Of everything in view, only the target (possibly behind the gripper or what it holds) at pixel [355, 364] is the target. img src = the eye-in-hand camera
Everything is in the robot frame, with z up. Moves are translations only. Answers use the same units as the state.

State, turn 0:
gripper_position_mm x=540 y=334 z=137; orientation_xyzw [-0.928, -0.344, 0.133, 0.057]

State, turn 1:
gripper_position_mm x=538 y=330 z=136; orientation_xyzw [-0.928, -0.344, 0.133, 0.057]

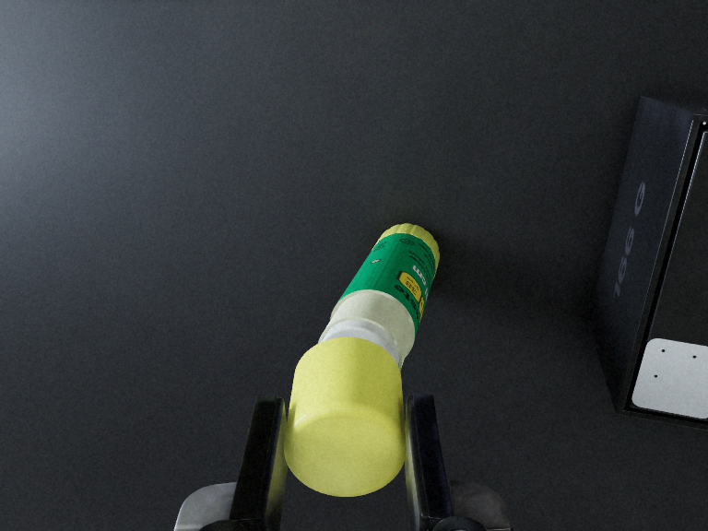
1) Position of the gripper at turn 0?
x=540 y=334 z=137
